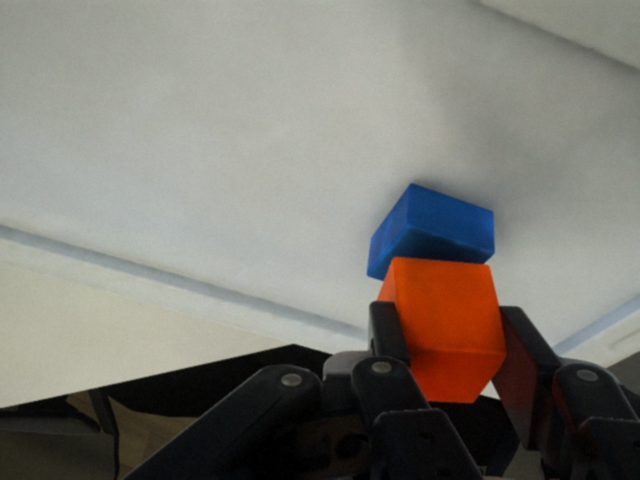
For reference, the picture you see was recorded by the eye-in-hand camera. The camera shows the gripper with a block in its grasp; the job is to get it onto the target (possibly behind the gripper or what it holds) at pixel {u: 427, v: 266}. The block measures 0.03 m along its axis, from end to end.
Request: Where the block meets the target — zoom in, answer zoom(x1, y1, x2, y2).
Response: zoom(270, 110, 520, 360)
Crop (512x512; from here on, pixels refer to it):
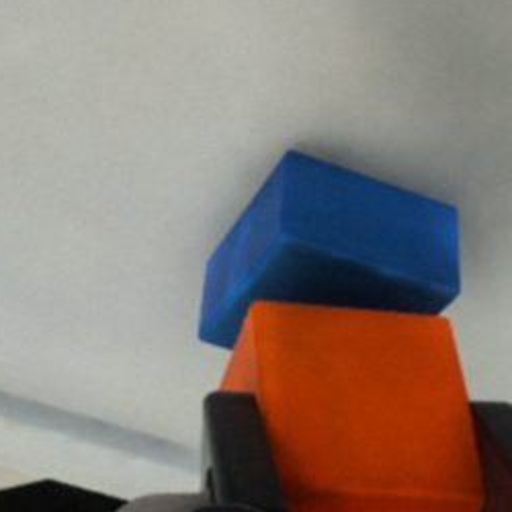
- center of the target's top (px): (323, 321)
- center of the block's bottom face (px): (322, 366)
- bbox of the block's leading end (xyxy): [206, 296, 451, 428]
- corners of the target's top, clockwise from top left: (281, 236), (466, 296), (358, 393), (194, 343)
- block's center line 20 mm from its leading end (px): (340, 484)
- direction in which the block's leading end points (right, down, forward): [-0.01, -0.76, 0.65]
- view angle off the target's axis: 56 deg
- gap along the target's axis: 0.0103 m
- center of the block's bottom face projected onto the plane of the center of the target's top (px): (325, 309)
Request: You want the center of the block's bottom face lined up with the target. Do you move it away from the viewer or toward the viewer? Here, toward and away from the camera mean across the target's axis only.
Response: away
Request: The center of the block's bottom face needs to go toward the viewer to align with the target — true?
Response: no
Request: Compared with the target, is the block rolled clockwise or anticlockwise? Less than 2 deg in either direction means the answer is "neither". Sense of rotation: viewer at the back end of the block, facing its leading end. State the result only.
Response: anticlockwise
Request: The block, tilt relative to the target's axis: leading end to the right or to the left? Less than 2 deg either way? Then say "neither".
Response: left
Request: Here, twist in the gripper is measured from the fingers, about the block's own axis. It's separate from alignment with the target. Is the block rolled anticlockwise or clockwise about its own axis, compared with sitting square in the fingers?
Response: clockwise
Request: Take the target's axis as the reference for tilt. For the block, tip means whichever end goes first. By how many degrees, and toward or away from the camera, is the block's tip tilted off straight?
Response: 4 degrees, away from the camera.
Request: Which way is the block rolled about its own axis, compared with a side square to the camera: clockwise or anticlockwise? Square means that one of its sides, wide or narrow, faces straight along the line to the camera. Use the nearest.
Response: clockwise
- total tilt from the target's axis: 10 deg
